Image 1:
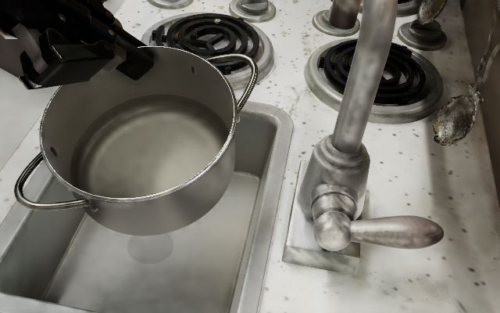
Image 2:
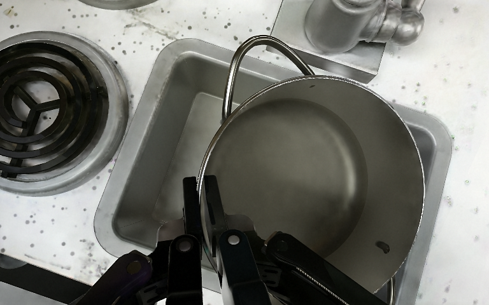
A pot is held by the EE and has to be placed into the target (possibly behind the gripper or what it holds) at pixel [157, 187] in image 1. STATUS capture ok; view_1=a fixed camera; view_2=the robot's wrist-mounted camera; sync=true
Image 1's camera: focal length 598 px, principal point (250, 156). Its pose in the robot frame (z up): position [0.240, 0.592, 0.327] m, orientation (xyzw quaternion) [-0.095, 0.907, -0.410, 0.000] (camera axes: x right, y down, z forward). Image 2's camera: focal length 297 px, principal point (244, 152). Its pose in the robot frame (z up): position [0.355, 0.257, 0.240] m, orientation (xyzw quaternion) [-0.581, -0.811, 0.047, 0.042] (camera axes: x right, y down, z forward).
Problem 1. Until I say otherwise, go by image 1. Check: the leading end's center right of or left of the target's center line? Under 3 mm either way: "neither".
neither

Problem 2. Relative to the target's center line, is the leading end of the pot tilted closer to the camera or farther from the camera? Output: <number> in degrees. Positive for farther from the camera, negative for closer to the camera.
12

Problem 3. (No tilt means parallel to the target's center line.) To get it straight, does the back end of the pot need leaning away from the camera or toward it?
Away from the camera
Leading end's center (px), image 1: (156, 169)
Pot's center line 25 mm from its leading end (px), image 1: (149, 149)
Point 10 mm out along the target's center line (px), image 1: (157, 178)
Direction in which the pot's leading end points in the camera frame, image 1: [0.06, 0.58, 0.81]
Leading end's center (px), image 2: (282, 182)
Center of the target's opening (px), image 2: (278, 181)
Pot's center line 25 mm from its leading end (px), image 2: (295, 187)
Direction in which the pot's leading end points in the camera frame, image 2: [-0.21, -0.05, 0.98]
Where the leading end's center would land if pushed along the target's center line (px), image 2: (278, 182)
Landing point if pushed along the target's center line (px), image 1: (156, 188)
